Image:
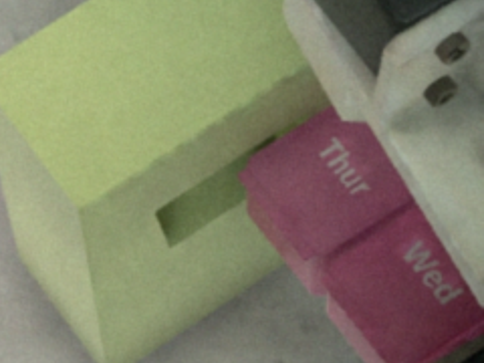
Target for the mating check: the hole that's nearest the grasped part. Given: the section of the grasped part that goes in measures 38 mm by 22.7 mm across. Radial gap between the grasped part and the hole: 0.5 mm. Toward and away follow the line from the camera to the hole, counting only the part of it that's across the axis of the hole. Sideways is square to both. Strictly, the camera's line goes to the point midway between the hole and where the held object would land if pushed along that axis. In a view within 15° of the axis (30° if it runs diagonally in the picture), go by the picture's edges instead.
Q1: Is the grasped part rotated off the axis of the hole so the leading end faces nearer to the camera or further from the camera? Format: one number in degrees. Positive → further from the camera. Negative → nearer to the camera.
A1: 1.1

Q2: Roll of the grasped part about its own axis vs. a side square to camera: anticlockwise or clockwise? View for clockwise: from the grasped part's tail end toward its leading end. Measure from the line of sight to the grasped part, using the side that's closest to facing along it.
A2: Clockwise
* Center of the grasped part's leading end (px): (304, 143)
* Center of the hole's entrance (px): (232, 184)
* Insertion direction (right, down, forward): [-0.54, -0.74, 0.40]
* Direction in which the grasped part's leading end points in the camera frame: [-0.54, -0.73, 0.42]

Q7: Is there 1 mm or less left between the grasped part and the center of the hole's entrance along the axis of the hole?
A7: Yes
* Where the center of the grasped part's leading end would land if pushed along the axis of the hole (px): (302, 142)
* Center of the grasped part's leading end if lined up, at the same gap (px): (234, 186)
